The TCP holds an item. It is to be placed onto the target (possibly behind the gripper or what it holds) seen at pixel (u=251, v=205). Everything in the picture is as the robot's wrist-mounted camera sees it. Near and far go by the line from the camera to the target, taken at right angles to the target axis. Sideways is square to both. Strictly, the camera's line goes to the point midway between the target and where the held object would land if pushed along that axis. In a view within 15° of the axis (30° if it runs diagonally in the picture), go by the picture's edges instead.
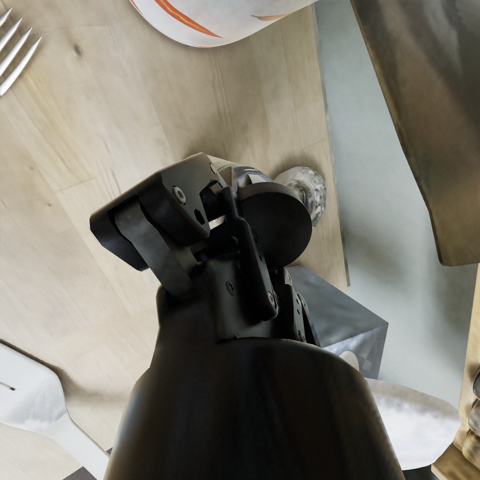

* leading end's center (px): [262, 223]
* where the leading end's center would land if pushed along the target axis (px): [240, 210]
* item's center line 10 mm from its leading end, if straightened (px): [271, 228]
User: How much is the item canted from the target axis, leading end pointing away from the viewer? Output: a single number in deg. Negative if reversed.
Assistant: 11.0
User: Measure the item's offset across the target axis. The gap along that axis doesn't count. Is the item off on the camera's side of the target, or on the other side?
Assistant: the camera's side
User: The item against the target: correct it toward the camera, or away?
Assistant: away
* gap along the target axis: 28.4 mm
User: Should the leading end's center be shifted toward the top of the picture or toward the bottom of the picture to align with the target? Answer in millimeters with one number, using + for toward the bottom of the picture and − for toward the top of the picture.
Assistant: -6.7
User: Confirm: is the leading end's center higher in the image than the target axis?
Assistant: no
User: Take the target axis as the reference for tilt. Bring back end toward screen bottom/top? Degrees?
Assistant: Toward screen top, 19.4°
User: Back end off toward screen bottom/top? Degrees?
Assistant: Toward screen bottom, 19.4°
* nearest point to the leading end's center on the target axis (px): [274, 217]
